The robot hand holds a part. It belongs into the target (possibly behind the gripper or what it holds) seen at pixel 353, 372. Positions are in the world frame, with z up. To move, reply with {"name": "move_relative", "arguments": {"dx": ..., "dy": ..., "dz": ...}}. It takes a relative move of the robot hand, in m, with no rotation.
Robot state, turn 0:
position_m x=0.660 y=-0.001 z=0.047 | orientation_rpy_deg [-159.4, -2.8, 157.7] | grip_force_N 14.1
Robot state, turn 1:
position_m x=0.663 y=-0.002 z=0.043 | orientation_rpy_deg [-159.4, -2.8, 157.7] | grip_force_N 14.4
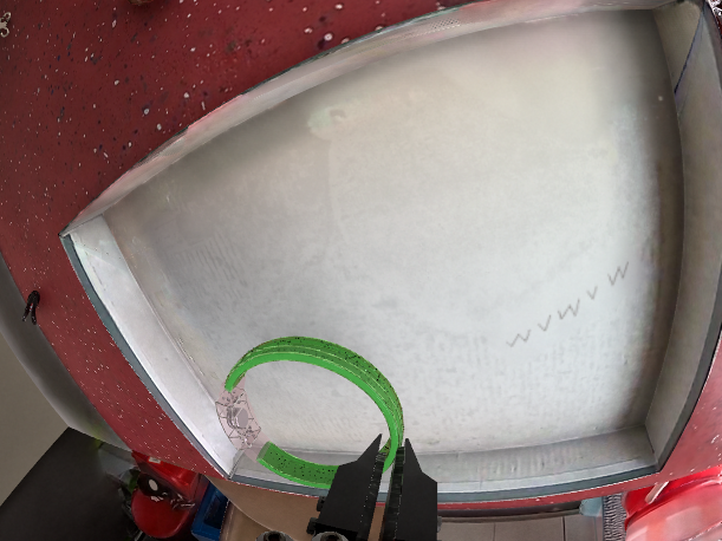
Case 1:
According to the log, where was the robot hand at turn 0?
x=0.660 y=-0.001 z=0.047
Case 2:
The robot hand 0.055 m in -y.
{"name": "move_relative", "arguments": {"dx": 0.000, "dy": -0.055, "dz": 0.000}}
